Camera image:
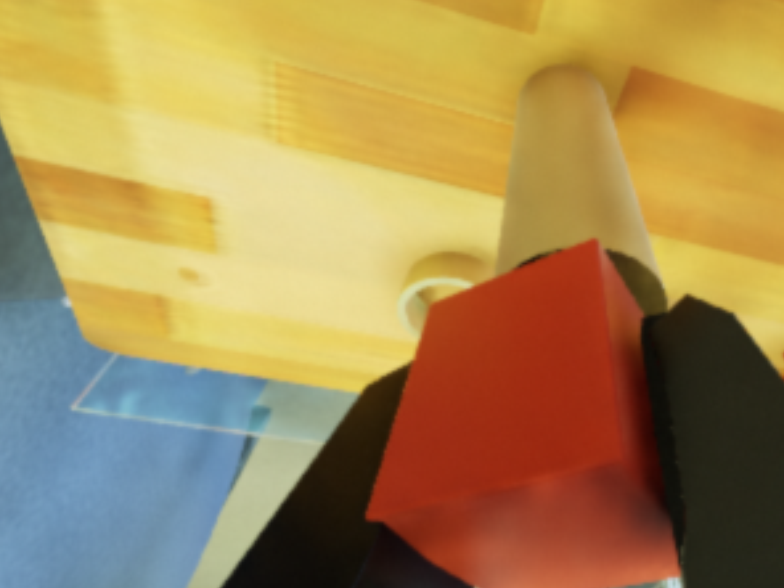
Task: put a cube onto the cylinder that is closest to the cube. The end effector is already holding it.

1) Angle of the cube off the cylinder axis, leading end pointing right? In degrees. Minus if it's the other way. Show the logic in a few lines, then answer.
Leading end at (553, 328)
30 mm back along its center line: (553, 545)
If it were straight, that would be at (558, 545)
The difference has a component of 5.2 px left
At about 9.05 px/mm, that's 5.2 / 9.05 = 0.6 mm
Its rear end leans asin(0.6 / 30) = 1° that way, so its leading end points right
=> 1
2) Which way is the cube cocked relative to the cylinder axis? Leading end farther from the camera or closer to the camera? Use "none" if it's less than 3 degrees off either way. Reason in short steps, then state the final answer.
If it were straight, the cube would be seen about 50° from end-on
It's seen about 50° from end-on
Its rear end leans 50 - 50 = 0°
=> none
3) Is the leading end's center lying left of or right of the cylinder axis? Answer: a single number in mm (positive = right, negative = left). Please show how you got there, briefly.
Leading end at (553, 328), cylinder at (578, 314)
Gap along the axis ≈ 0.5 mm
Pushed straight on, it lands at (553, 325)
Its miss has a component of 25.4 px left
Scale that way ≈ 6.04 px/mm
Offset = 25.4 / 6.04 = 4.2 mm
=> -4.2
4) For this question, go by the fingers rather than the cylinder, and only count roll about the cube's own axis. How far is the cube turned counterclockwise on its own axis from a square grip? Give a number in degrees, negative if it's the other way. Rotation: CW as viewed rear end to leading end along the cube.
10
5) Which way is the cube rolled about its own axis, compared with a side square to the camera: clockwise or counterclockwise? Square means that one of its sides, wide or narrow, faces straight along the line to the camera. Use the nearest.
Counterclockwise
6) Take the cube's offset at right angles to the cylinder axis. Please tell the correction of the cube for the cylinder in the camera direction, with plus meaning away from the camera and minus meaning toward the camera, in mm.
-2.3 mm
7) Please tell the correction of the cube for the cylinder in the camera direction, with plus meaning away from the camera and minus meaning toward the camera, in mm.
-2.3 mm
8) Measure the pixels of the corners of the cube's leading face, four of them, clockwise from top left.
(429, 301), (595, 234), (668, 352), (522, 398)
